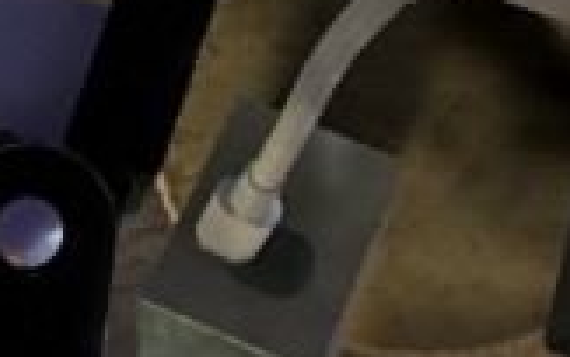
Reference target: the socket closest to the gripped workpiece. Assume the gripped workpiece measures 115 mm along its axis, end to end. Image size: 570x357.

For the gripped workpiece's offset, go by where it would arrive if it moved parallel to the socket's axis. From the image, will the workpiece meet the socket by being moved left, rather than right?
No
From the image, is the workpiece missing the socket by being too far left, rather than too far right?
Yes
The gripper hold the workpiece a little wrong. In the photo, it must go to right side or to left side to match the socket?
Right side
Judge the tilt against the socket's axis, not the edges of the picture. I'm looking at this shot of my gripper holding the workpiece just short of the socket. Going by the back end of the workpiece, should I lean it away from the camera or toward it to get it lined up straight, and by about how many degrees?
Away from the camera, 3°
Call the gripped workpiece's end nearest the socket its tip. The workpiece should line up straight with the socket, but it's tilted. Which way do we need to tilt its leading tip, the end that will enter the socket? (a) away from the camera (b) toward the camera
b
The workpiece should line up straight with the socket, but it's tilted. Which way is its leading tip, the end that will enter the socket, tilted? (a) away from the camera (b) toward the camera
a
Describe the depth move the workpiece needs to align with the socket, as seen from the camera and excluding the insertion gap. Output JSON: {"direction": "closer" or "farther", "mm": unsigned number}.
{"direction": "farther", "mm": 1}
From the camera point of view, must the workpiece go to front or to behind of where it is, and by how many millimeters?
To behind, 1 mm
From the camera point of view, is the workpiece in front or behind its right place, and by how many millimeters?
In front, 1 mm
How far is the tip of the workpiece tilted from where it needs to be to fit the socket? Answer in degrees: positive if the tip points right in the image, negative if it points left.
-11°
